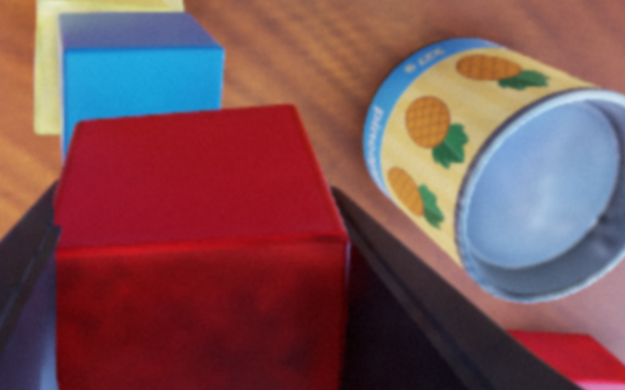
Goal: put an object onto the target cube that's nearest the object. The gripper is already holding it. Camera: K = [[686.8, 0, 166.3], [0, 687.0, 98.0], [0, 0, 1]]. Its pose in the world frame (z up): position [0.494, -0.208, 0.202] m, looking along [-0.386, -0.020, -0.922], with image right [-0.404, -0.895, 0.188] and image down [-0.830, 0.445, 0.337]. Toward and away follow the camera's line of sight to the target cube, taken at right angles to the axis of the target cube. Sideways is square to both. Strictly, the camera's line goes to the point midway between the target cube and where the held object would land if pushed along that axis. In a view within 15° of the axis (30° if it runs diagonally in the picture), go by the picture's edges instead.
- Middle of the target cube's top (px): (144, 125)
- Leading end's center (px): (191, 203)
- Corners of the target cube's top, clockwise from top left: (61, 49), (225, 45), (216, 192), (65, 202)
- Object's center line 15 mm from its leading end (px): (195, 272)
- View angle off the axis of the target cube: 24°
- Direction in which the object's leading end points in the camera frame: [0.00, -0.42, 0.91]
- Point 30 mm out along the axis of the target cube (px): (177, 204)
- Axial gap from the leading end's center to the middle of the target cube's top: 31 mm
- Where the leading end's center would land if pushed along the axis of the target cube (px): (154, 122)
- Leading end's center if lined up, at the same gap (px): (178, 207)

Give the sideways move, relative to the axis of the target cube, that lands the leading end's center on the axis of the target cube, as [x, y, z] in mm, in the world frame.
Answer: [0.4, 1.8, 0.0]

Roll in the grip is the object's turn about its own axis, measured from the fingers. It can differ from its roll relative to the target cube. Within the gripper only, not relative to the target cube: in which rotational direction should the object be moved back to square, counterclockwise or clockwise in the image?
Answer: Clockwise

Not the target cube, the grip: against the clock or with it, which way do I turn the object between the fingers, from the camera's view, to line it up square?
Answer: with

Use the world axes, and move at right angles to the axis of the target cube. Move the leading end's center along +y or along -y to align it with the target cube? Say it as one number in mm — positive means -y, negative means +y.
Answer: -2

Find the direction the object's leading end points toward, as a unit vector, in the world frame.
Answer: [-0.01, -0.20, -0.98]

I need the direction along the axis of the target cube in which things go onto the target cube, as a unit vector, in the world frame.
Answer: [0.00, 0.00, -1.00]

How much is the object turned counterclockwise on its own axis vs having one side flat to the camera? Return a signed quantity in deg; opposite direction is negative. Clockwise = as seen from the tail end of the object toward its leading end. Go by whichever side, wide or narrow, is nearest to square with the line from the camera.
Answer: 1

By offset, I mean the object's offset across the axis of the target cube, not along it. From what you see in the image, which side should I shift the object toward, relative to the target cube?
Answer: The left

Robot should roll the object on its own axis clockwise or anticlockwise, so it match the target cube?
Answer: clockwise

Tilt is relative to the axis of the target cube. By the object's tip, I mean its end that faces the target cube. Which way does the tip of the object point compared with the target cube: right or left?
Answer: Right
